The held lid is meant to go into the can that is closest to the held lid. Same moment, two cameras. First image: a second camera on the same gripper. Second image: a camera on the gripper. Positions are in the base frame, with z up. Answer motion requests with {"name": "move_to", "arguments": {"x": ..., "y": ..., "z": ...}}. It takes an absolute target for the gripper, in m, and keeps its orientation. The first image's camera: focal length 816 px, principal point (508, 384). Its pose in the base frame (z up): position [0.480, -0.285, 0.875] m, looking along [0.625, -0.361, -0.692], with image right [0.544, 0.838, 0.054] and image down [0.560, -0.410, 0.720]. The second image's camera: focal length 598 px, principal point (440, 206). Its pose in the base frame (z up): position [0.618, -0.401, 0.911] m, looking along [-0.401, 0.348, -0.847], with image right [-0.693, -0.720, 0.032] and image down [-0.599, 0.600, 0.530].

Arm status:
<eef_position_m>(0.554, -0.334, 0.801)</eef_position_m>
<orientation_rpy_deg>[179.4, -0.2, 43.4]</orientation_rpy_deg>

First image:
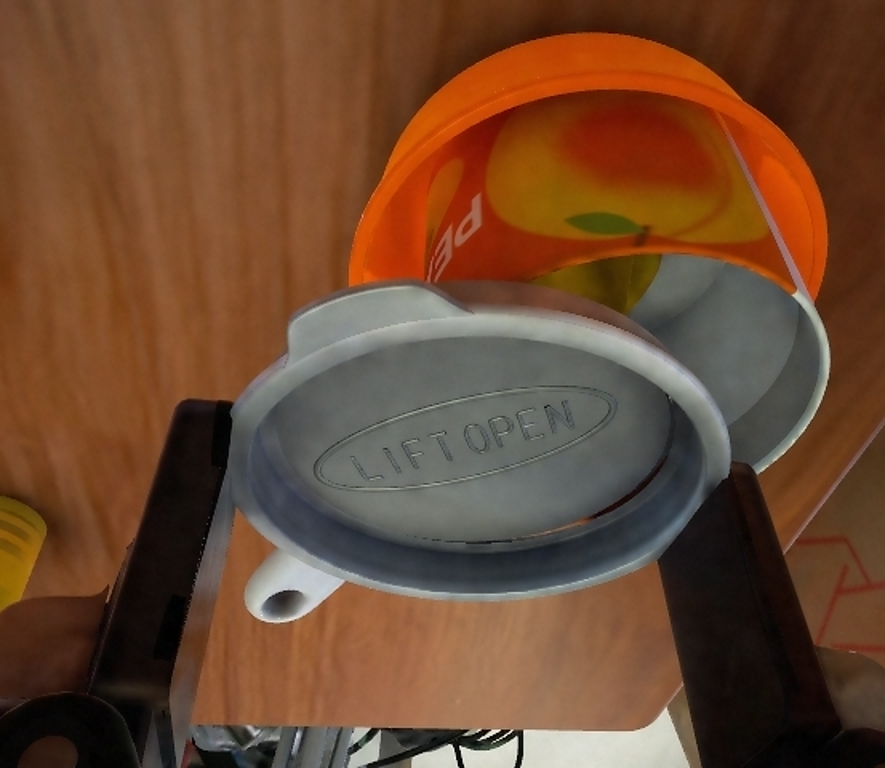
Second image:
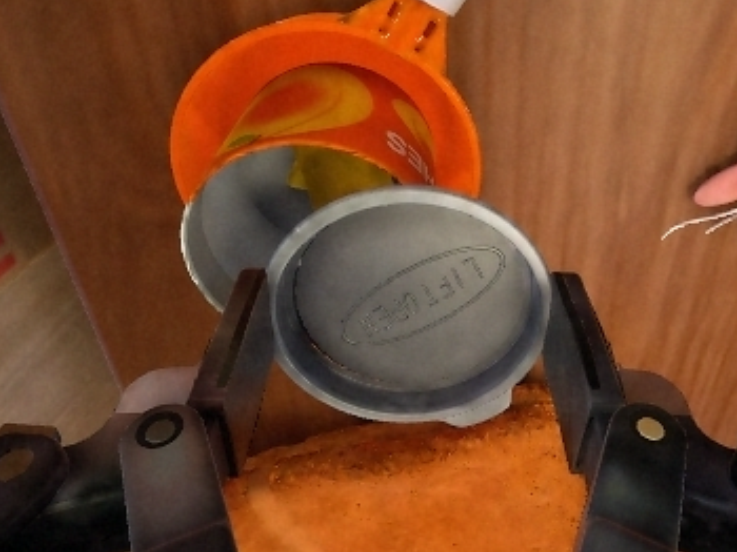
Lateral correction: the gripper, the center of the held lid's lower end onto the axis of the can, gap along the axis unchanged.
{"name": "move_to", "arguments": {"x": 0.574, "y": -0.319, "z": 0.801}}
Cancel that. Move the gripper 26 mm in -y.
{"name": "move_to", "arguments": {"x": 0.554, "y": -0.360, "z": 0.801}}
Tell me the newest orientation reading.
[179.4, -0.2, 43.4]
